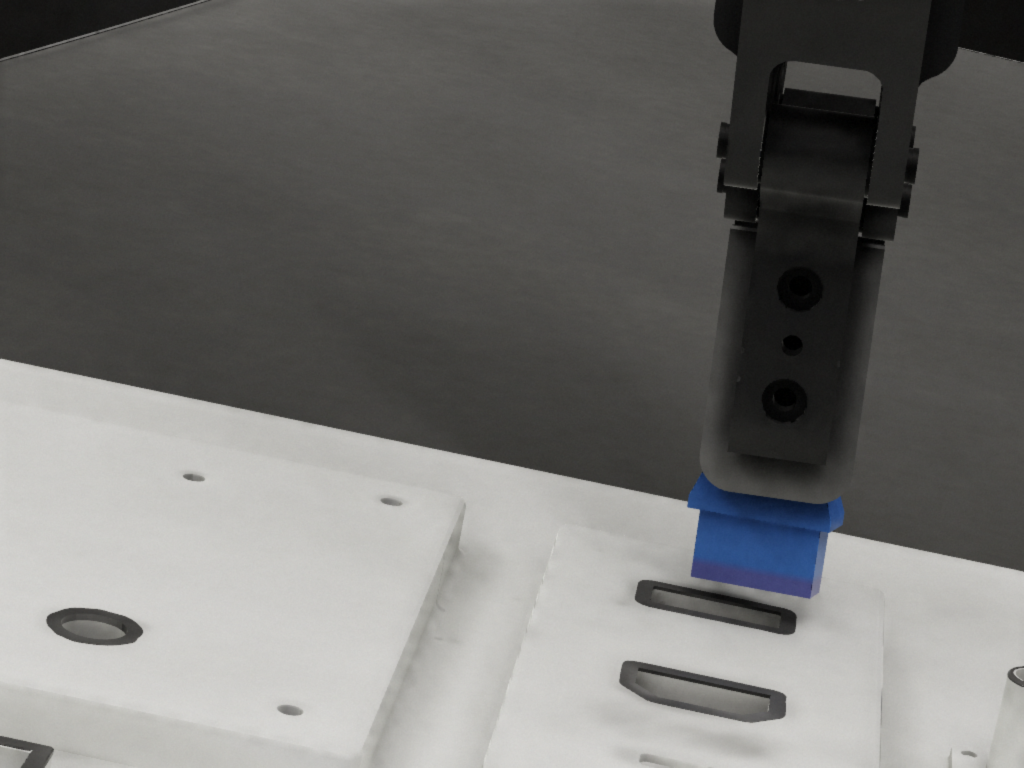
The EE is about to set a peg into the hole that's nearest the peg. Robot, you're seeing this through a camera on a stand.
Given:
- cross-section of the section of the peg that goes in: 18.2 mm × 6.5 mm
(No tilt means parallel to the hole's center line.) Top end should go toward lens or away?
toward

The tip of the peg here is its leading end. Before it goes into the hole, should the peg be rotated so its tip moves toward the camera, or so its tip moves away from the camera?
It should be rotated so its tip moves away from the camera.

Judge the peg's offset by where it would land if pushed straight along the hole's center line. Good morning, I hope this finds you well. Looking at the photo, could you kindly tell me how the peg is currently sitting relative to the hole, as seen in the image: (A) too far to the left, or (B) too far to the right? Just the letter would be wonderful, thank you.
B

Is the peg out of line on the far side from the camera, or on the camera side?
On the far side from the camera, 2.2 mm.

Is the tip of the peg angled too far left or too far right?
Too far right
